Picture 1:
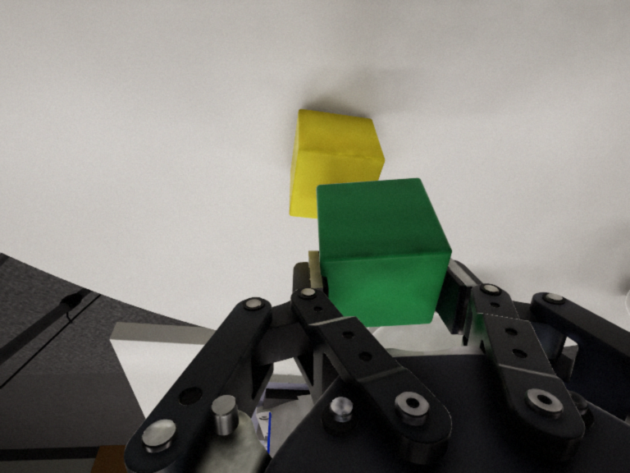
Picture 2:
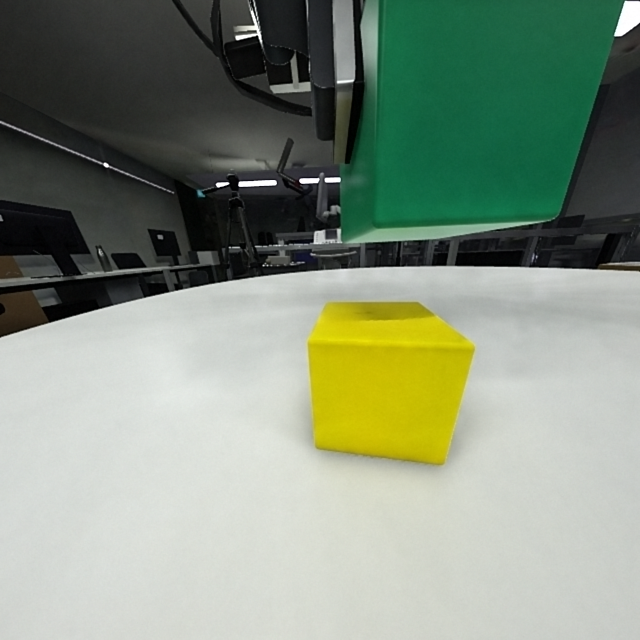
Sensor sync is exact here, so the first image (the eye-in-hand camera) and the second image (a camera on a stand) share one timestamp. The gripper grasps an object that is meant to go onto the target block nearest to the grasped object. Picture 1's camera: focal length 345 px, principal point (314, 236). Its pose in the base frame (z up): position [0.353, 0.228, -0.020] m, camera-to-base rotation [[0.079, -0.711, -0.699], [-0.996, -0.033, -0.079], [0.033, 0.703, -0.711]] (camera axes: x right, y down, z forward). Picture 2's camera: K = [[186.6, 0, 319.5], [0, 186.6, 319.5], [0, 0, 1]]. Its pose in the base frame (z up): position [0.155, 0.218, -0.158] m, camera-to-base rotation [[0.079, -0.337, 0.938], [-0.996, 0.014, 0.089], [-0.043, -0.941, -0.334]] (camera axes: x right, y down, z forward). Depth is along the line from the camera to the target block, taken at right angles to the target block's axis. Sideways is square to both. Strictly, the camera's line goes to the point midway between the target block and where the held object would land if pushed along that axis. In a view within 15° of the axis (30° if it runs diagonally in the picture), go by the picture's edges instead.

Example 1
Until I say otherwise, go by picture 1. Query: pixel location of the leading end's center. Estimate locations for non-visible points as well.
(366, 219)
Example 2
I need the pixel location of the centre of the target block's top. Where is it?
(334, 190)
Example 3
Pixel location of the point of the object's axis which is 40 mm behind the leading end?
(378, 278)
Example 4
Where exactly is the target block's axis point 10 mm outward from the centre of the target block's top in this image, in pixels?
(335, 201)
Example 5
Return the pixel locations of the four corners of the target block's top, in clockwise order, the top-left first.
(298, 148), (386, 159), (363, 224), (288, 217)
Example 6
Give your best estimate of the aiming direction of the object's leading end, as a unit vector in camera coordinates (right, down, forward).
[-0.03, -0.69, 0.73]
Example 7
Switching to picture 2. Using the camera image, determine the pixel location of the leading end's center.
(416, 235)
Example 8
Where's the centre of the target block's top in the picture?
(376, 315)
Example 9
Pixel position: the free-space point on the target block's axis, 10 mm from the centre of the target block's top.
(377, 291)
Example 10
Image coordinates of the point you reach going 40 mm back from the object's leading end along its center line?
(430, 96)
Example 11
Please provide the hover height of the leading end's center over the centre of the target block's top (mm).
30 mm
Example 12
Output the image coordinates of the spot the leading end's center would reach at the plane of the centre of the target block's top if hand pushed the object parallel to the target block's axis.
(407, 311)
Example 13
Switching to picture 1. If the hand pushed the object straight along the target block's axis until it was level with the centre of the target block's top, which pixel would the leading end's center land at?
(359, 184)
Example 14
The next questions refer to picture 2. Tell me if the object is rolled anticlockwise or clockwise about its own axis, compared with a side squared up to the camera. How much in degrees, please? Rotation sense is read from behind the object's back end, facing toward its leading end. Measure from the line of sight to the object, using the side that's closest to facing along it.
anticlockwise, 29°
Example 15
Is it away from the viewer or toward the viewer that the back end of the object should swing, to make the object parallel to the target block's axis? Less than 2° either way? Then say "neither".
neither
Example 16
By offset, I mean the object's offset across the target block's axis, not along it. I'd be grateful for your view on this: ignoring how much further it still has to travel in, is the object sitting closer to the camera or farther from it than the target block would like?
farther
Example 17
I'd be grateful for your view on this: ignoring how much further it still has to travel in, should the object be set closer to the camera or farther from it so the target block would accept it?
closer
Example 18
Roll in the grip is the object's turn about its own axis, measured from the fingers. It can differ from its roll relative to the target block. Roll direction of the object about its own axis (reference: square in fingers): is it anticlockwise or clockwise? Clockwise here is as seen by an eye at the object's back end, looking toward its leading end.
anticlockwise
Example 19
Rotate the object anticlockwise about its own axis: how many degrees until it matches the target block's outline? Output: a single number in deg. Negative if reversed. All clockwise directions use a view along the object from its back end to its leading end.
-13
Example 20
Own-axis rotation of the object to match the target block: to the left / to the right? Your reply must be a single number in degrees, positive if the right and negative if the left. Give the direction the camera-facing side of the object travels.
-13
